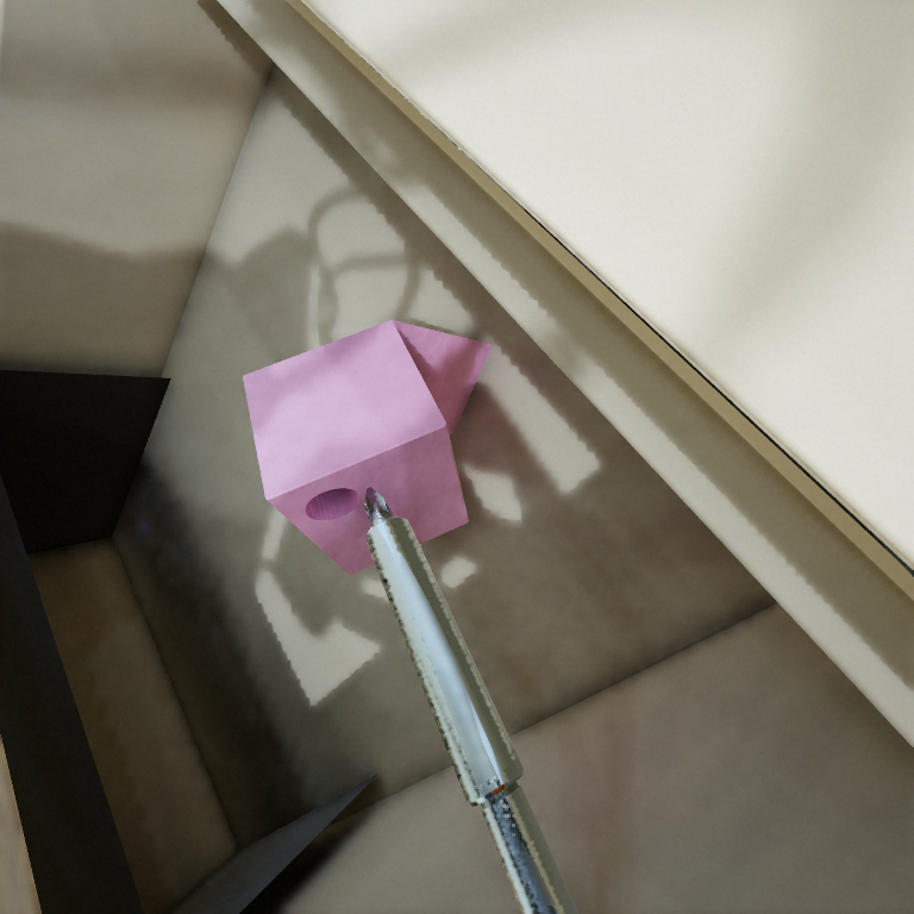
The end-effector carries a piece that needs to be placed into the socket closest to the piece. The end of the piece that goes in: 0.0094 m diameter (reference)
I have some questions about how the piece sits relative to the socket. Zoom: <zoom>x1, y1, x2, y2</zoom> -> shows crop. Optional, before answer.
<zoom>200, 340, 500, 640</zoom>
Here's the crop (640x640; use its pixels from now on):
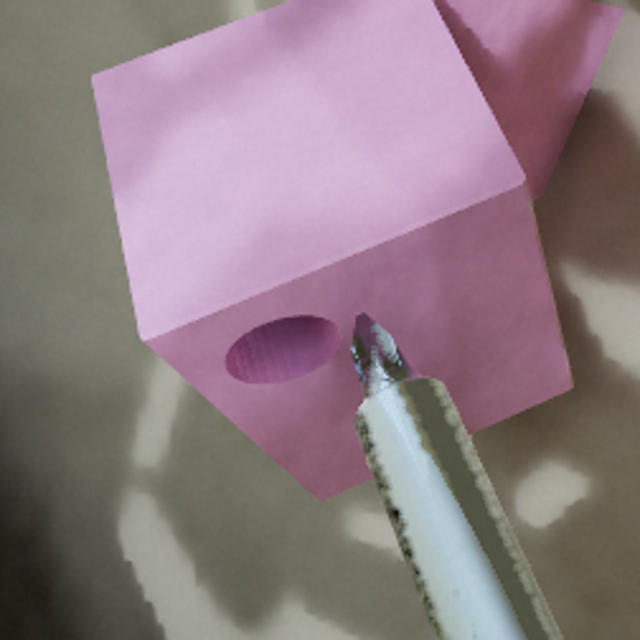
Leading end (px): [361, 315]
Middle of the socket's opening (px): [284, 351]
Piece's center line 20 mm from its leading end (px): [433, 484]
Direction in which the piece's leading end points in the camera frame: [-0.44, -0.72, 0.53]
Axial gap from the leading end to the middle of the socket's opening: 3.9 mm
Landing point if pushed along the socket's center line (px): [351, 286]
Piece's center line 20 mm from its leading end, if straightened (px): [423, 489]
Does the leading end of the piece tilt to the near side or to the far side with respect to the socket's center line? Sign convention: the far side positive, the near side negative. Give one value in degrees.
+1
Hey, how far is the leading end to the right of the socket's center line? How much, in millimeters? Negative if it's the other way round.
+8.6
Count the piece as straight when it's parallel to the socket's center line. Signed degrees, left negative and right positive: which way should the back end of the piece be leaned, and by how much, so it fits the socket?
-3°
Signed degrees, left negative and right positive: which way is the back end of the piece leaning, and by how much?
+3°
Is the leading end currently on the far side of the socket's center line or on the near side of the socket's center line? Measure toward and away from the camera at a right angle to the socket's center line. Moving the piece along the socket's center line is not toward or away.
Near side
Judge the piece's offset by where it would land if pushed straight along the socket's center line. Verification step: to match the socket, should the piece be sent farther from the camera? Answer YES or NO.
YES
